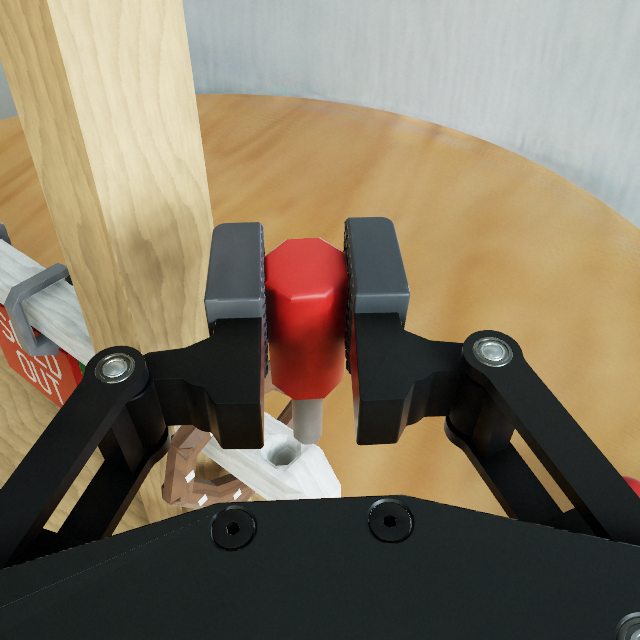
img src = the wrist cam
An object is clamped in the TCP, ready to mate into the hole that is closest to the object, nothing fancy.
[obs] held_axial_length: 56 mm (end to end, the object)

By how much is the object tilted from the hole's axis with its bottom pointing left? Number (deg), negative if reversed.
0
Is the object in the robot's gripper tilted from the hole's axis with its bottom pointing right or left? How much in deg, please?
0 degrees
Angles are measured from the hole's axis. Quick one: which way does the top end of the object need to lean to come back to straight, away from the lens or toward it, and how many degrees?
Away from the lens, 11°
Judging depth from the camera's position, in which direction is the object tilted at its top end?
Toward the camera's position
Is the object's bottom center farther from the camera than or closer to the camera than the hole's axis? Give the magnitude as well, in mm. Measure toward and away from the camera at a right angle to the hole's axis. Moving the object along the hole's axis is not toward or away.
Closer, 8 mm
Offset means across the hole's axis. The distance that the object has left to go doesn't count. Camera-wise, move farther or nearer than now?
Farther
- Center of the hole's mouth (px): (281, 450)
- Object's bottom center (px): (307, 439)
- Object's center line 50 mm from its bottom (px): (305, 290)
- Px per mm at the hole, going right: 4.2
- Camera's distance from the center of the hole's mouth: 16.4 cm
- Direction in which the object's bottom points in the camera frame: [-0.01, 0.61, 0.79]
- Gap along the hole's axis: 13 mm
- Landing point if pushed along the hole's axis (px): (308, 475)
